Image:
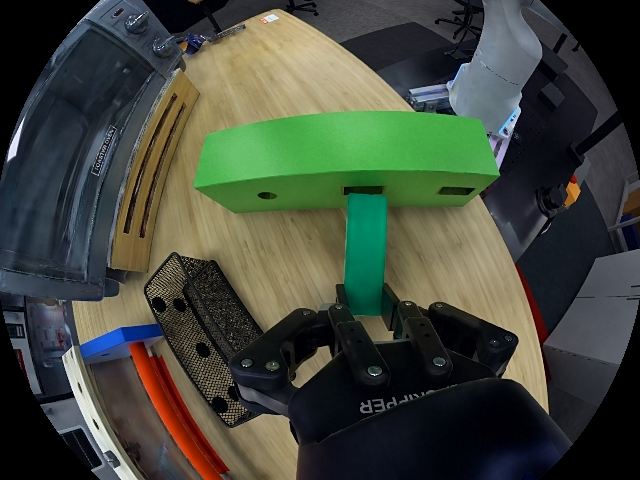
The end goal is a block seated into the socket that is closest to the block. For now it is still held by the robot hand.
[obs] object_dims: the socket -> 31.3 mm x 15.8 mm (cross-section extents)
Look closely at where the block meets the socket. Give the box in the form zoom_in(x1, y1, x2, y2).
zoom_in(280, 130, 460, 310)
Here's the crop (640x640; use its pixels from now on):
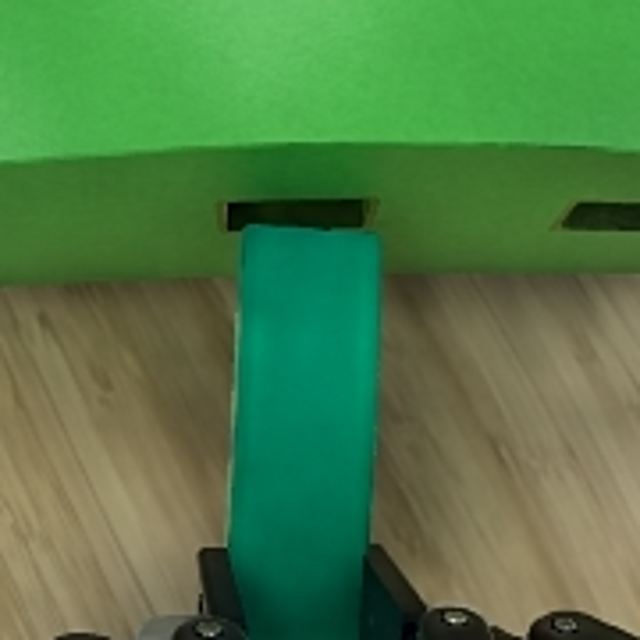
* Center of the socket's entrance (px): [296, 215]
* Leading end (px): [308, 234]
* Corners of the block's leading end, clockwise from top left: [244, 222], [382, 232], [367, 246], [238, 237]
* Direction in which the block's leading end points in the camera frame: [0.05, -1.00, 0.04]
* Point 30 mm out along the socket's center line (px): [303, 348]
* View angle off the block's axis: 76°
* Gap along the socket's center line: 4.4 mm
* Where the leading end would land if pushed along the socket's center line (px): [307, 215]
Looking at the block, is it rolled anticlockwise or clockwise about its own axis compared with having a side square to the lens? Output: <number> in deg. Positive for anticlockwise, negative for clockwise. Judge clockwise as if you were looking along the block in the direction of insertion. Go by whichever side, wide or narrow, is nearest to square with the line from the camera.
-9
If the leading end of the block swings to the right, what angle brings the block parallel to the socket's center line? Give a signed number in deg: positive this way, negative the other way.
-4
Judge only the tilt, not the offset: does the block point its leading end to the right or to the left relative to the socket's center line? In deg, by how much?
4° right
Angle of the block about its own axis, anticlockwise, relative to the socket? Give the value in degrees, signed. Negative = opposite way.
-7
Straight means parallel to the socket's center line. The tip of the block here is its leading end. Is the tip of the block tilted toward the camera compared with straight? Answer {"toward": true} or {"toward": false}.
{"toward": true}
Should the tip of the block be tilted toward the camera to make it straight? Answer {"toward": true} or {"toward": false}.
{"toward": false}
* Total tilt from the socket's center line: 9°
